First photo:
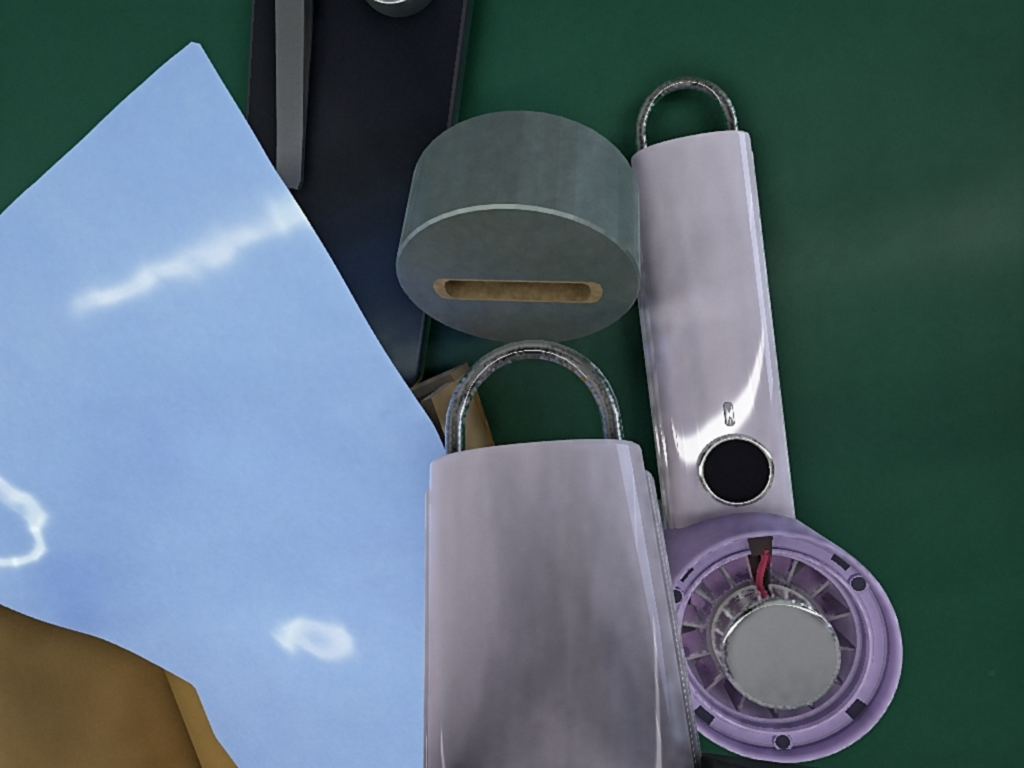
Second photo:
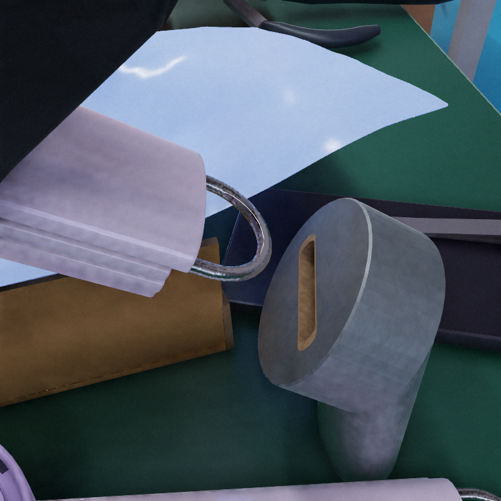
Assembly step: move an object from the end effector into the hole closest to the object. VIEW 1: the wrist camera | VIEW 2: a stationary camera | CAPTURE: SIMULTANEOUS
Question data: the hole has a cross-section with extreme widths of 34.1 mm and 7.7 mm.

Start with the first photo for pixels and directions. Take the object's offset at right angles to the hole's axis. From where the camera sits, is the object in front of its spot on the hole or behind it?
in front
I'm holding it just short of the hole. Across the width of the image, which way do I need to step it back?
To the left.
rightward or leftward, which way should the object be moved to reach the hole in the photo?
leftward
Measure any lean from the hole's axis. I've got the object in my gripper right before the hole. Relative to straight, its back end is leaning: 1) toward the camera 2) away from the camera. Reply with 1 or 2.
1
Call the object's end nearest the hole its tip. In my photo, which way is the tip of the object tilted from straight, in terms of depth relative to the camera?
Away from the camera
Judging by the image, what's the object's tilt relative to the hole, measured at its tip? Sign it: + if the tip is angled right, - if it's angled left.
-8°
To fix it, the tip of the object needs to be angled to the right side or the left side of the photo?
It needs to be angled to the right side.
